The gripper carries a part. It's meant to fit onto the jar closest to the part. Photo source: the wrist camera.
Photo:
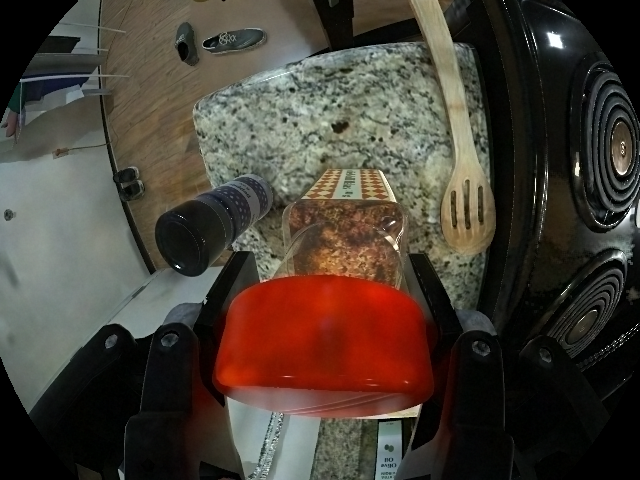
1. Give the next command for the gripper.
Swing the part's rear end 6° left and 15° to the near side, pivoting on its leading end. Move the part 0.3 cm right and 0.3 cm to the far side. Then slide it straight on.
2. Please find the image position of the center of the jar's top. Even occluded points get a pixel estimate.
(338, 310)
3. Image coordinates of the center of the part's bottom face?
(325, 335)
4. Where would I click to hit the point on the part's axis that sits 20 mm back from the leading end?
(321, 401)
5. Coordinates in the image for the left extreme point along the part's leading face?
(232, 324)
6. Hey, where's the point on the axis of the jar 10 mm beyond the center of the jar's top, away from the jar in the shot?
(335, 331)
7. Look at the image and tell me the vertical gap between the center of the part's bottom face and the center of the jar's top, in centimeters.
1.5 cm
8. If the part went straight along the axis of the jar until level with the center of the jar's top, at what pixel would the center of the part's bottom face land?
(331, 302)
